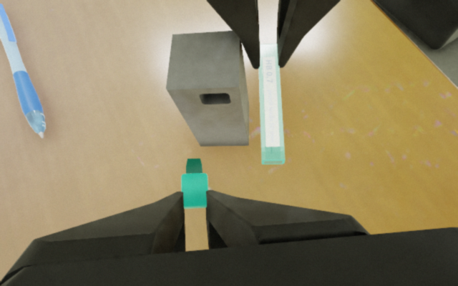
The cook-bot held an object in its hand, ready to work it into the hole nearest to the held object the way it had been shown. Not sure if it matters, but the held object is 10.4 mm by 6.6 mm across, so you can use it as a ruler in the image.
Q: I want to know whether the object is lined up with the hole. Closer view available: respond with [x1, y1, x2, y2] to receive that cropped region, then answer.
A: [90, 40, 280, 230]
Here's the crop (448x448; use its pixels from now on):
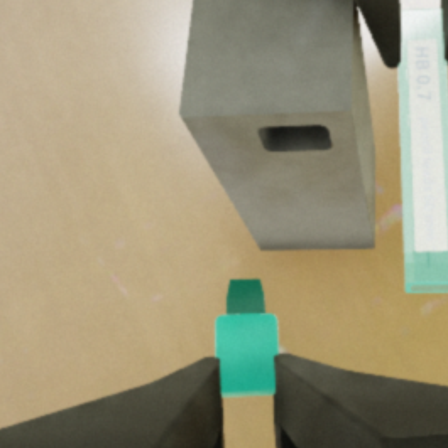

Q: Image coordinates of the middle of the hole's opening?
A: (295, 138)

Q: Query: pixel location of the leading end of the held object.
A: (245, 281)

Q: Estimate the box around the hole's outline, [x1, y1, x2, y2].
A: [255, 124, 333, 152]

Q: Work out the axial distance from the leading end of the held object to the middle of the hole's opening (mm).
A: 27

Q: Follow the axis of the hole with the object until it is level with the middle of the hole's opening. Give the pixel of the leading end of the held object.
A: (255, 142)

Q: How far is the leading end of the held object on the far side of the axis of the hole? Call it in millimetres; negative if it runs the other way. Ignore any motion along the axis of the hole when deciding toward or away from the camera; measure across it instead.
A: 3

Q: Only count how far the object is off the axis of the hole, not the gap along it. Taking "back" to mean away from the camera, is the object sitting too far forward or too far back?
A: too far back

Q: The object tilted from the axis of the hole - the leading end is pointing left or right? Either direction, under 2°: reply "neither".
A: left

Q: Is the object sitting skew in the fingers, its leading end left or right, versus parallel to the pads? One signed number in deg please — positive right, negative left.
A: 1

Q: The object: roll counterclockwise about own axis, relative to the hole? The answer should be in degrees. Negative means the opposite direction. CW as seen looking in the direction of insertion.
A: -13

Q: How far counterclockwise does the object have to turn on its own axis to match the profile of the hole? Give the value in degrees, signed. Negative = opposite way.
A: 13
